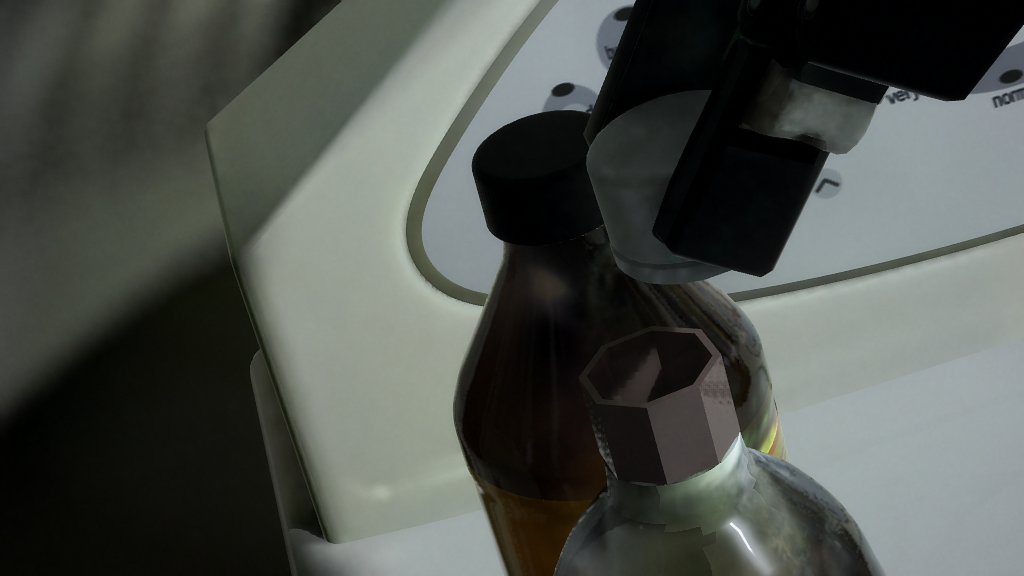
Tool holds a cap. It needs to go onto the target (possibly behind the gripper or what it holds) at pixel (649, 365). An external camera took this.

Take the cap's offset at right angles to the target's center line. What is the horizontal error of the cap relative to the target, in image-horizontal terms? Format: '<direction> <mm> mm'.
right 14.5 mm

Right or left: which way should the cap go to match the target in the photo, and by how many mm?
Left, 14.5 mm

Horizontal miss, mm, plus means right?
14.5 mm

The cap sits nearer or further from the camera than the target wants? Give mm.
Nearer, 1.3 mm.

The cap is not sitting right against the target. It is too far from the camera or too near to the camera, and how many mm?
Too near to the camera, by 1.3 mm.

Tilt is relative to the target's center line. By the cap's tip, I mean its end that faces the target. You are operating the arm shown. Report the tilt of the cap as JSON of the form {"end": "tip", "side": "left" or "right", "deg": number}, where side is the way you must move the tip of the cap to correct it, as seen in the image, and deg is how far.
{"end": "tip", "side": "left", "deg": 4}
